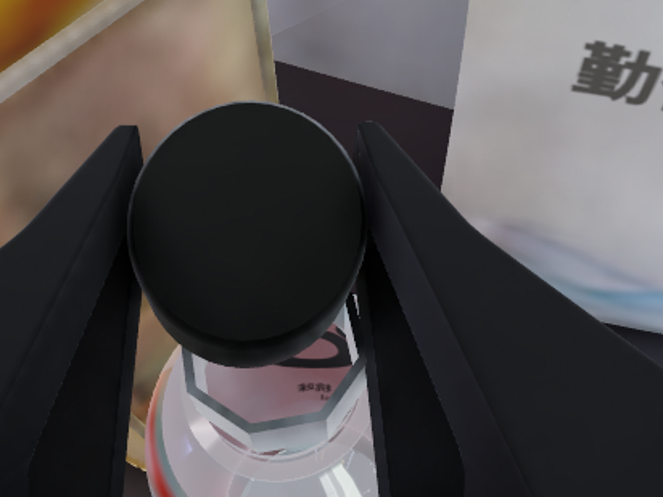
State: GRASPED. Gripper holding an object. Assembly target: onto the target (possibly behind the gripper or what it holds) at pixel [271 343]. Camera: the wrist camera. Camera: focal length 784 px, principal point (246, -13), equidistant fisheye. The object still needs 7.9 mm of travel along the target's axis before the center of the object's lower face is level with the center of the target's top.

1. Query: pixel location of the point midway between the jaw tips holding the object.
(247, 155)
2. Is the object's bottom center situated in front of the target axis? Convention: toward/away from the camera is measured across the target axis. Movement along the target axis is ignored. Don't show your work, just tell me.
No
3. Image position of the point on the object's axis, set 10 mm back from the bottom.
(247, 233)
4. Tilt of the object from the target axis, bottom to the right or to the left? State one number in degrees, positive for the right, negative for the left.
-3
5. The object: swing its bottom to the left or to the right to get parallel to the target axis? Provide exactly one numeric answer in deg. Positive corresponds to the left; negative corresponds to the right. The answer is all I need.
-3
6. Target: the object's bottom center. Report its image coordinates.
(247, 251)
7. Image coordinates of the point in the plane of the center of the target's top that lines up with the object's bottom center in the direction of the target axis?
(253, 275)
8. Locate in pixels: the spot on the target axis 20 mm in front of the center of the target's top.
(257, 286)
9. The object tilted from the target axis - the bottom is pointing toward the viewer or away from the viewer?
Away
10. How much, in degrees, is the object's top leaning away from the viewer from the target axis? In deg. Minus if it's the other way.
-14
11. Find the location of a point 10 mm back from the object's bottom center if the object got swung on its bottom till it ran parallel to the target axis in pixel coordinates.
(239, 217)
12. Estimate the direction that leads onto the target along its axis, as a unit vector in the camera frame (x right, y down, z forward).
[0.11, 0.72, 0.69]
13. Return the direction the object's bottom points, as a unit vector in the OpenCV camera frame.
[0.00, 0.55, 0.84]
